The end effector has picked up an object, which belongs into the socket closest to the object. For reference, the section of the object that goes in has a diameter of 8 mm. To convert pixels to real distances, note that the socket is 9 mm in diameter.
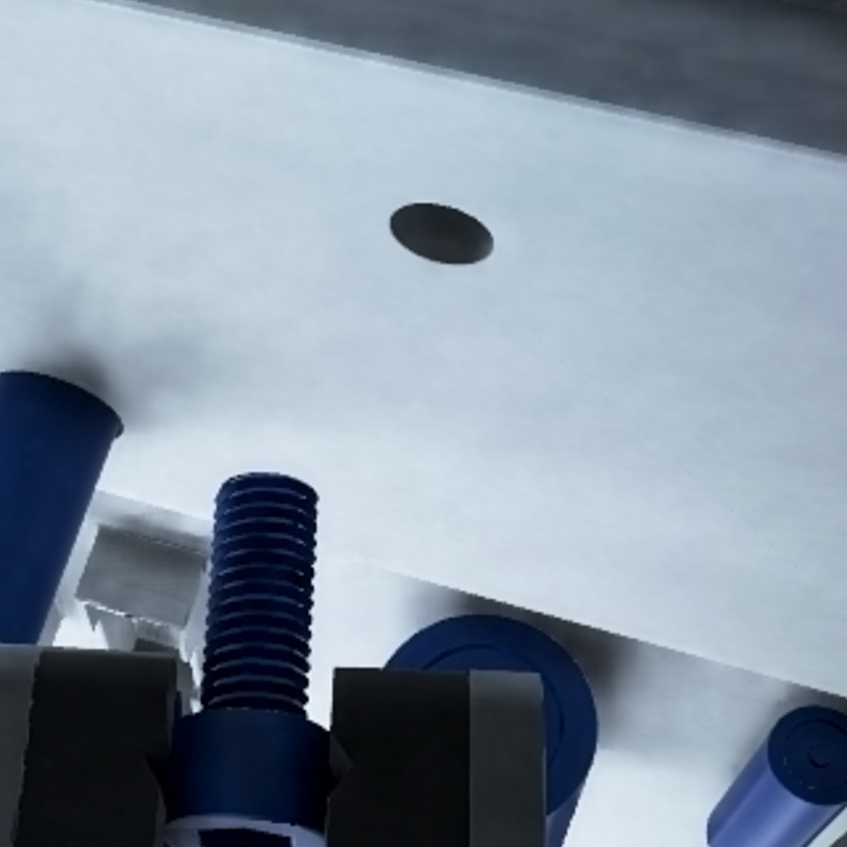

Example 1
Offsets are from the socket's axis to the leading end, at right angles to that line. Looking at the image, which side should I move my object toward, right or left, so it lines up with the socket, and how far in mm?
Right, 7 mm
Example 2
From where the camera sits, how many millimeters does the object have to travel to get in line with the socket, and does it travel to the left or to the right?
7 mm, to the right
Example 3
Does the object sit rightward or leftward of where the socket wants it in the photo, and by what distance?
Leftward, 7 mm
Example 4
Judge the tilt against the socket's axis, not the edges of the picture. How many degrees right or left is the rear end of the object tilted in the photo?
13° right.
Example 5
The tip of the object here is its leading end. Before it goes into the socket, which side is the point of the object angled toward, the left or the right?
It's angled toward the left.
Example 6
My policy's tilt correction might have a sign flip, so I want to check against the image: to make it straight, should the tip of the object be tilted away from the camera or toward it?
The tip should be tilted toward the camera.
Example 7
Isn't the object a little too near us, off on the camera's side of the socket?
Yes
